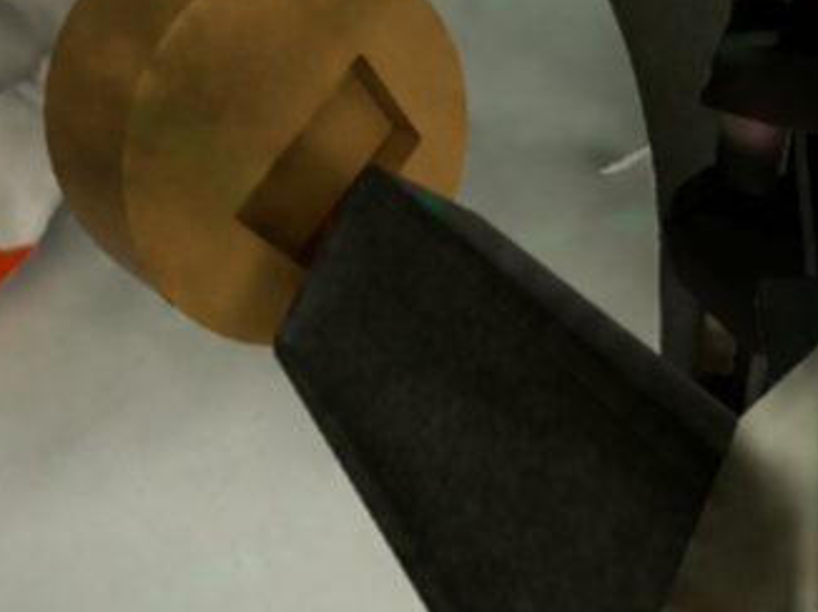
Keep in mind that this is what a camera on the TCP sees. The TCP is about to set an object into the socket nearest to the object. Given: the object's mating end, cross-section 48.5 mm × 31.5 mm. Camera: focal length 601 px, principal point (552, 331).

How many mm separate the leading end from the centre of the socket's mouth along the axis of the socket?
31.1 mm

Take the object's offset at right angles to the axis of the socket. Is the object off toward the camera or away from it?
toward

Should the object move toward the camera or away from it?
away

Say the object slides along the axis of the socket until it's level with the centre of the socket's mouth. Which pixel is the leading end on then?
(289, 224)

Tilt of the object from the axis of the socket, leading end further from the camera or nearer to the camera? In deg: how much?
14.2° further

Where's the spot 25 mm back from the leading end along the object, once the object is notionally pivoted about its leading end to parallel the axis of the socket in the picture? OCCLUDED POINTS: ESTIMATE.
(452, 319)

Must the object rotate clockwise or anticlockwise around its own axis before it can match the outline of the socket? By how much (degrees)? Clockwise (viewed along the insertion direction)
19.2° clockwise

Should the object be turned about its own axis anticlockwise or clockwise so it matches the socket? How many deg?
19.2° clockwise

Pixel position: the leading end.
(373, 273)

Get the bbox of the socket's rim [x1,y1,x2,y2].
[231, 50, 423, 279]

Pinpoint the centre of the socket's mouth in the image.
(339, 173)

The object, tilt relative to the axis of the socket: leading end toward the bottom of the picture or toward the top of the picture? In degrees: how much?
10.1° up

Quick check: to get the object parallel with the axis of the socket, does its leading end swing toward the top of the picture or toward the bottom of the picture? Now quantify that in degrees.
10.1° down

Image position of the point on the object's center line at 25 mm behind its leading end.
(424, 329)

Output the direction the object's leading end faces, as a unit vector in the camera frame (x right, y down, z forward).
[-0.61, -0.53, 0.59]

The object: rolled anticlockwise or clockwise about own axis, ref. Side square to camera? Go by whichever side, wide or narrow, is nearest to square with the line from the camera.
anticlockwise
